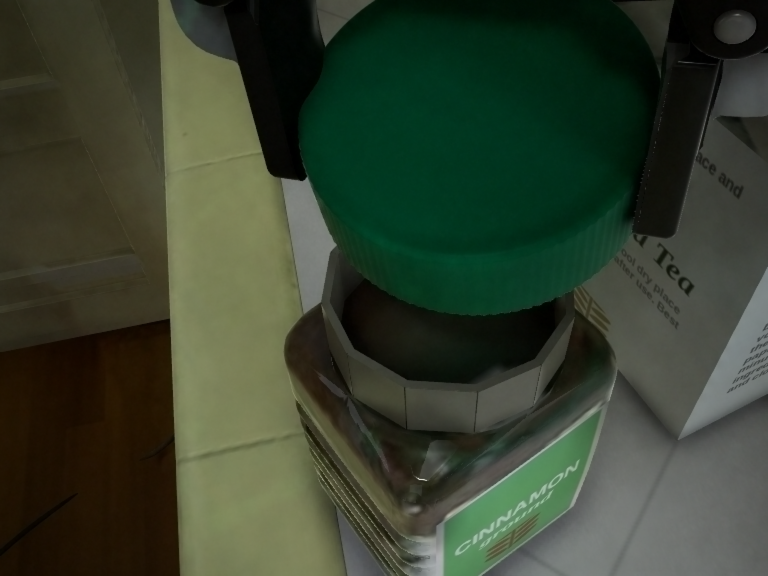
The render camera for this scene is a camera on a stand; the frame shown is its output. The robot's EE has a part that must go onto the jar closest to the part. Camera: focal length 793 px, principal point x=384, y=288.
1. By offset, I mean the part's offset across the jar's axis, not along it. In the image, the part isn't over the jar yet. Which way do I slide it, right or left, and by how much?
Left, 6 mm
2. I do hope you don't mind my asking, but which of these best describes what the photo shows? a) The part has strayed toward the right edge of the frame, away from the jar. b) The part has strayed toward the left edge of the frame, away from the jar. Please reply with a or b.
a
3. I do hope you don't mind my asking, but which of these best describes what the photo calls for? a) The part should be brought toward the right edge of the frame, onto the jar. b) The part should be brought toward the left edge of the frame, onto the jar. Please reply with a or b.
b
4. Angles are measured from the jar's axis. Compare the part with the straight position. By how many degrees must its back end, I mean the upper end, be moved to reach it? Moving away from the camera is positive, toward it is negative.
+13°
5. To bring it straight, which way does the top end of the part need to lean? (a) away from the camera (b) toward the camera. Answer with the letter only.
a
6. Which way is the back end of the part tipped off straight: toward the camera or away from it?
The back end is tipped toward the camera.
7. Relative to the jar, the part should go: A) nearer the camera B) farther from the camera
A
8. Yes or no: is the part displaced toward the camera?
No
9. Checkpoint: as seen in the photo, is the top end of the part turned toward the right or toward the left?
left
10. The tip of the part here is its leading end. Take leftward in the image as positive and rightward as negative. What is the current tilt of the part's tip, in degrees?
-6°
